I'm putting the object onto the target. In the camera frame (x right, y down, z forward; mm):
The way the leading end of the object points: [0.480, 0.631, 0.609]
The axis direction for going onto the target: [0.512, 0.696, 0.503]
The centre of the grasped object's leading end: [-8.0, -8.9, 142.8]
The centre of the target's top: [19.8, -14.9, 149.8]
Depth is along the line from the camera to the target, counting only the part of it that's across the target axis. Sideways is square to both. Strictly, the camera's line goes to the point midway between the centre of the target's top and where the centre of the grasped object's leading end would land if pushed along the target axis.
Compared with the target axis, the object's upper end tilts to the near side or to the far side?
Near side
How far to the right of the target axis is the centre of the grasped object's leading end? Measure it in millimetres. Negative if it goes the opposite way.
-26
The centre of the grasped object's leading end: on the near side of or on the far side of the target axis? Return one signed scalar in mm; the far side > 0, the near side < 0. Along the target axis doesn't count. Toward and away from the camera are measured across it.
-3
